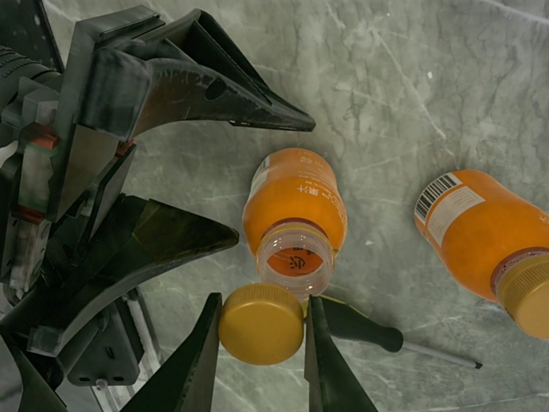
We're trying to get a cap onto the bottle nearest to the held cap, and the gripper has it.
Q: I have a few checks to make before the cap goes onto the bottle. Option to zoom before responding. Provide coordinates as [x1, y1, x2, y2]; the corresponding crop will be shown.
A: [150, 180, 360, 390]
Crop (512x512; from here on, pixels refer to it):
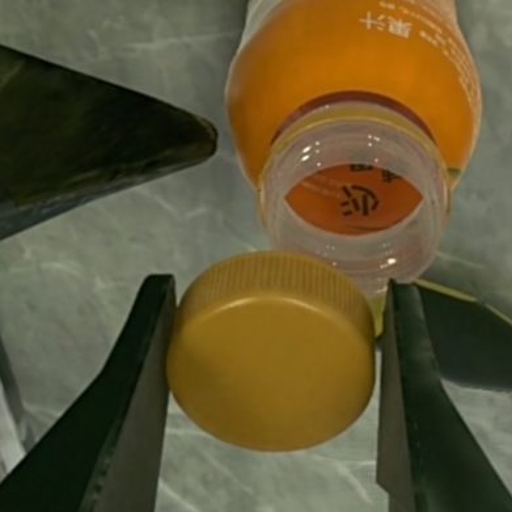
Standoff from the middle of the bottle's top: 6 mm
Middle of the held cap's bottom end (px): (274, 331)
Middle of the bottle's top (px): (353, 232)

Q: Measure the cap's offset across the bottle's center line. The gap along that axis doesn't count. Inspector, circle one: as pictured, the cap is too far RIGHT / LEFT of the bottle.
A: Left

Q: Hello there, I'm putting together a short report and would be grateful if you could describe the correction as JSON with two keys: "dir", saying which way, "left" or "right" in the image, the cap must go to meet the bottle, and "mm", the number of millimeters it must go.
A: {"dir": "right", "mm": 15}
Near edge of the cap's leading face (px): (277, 250)

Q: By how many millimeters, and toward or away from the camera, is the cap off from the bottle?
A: 21 mm away from the camera.

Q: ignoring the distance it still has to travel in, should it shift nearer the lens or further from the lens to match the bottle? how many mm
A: nearer the lens, 21 mm

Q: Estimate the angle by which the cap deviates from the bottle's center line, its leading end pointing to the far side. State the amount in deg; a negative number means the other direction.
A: 1

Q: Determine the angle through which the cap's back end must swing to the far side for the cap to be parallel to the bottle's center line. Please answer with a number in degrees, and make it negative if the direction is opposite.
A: 1
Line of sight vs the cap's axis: 42°
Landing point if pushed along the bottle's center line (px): (277, 310)
